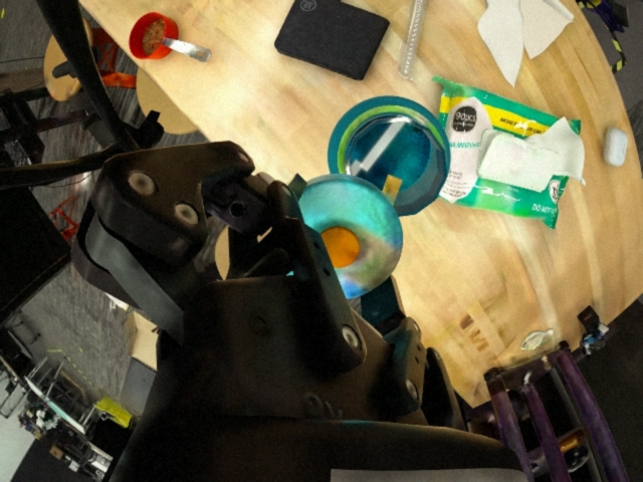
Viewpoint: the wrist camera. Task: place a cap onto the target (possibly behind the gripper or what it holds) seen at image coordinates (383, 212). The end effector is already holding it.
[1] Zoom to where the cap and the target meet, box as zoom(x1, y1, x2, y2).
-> zoom(250, 110, 450, 310)
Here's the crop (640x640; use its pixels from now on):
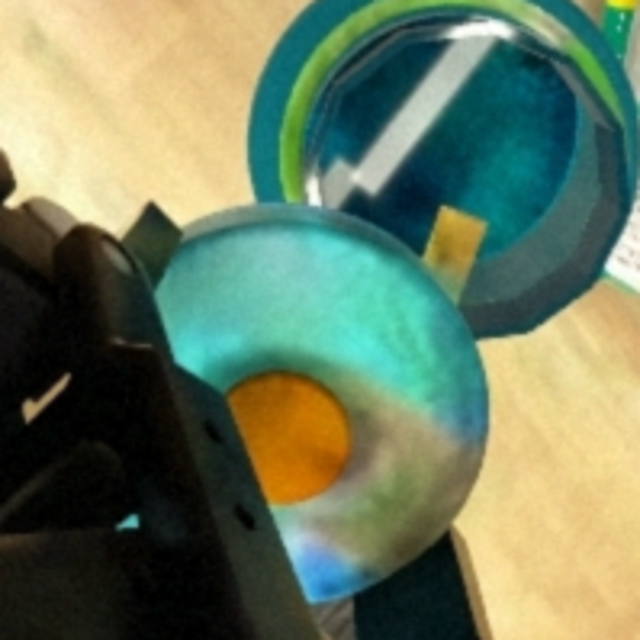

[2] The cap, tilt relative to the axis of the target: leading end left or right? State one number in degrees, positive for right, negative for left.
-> -5

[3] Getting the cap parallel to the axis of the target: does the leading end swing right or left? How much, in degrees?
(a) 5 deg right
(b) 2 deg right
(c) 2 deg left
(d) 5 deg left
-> a

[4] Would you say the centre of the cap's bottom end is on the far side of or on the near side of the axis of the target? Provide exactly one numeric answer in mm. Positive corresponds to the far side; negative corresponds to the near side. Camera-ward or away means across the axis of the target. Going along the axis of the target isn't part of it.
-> +6

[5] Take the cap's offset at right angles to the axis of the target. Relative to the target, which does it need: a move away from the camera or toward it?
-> toward

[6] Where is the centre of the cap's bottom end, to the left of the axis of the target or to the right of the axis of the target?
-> Left

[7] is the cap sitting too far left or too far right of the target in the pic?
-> too far left
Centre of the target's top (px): [427, 325]
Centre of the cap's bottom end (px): [279, 395]
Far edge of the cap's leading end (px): [288, 561]
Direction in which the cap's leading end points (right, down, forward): [0.04, -0.40, 0.91]
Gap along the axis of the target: 17 mm
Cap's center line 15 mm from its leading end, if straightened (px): [272, 435]
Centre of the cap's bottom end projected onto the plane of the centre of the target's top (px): [285, 357]
